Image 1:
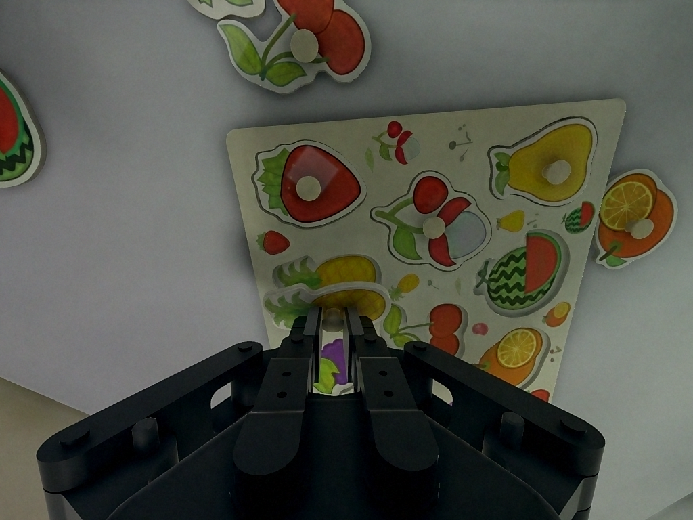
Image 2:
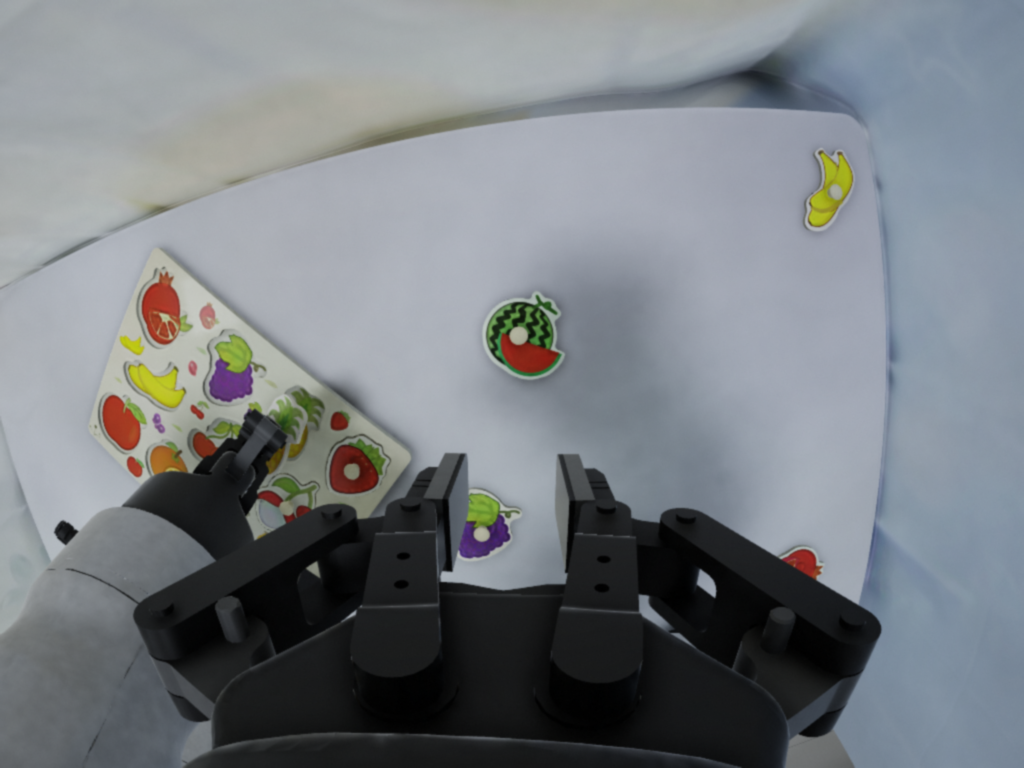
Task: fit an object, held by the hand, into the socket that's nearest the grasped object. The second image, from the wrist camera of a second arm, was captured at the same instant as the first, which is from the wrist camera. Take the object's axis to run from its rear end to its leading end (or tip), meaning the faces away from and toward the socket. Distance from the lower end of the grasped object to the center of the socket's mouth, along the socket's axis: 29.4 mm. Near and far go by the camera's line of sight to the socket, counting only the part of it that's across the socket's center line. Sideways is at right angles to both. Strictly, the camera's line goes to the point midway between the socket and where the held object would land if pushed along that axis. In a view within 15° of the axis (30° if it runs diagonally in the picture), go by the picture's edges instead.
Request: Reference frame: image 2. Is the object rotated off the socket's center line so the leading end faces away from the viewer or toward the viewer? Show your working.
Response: Leading end at (278, 438)
10 mm back along its center line: (269, 438)
If it were straight, that would be at (272, 442)
The difference has a component of 0.9 px away from the viewer
At about 1.08 px/mm, that's 0.9 / 1.08 = 0.8 mm
Its rear end leans asin(0.8 / 10) = 5° that way, so its leading end points toward the viewer
Answer: Toward

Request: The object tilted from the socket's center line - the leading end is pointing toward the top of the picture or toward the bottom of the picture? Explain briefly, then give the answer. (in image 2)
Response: Leading end at (278, 438)
10 mm back along its center line: (269, 438)
If it were straight, that would be at (272, 442)
The difference has a component of 5.2 px toward the top of the picture
At about 1.35 px/mm, that's 5.2 / 1.35 = 3.9 mm
Its rear end leans asin(3.9 / 10) = 23° that way, so its leading end points toward the bottom of the picture
Answer: Down
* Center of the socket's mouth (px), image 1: (328, 283)
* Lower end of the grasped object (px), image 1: (328, 304)
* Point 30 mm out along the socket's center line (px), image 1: (329, 307)
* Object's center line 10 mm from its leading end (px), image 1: (328, 319)
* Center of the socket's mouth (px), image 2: (292, 425)
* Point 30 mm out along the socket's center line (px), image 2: (275, 437)
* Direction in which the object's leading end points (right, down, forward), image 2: [0.29, 0.08, 0.95]
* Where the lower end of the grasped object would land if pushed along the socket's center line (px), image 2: (294, 426)
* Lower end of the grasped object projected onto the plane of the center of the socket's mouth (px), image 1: (328, 281)

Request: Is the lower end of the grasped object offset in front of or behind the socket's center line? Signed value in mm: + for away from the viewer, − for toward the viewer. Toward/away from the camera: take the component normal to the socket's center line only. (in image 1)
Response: -2.0

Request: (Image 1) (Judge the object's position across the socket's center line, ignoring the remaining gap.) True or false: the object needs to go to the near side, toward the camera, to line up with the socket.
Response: False
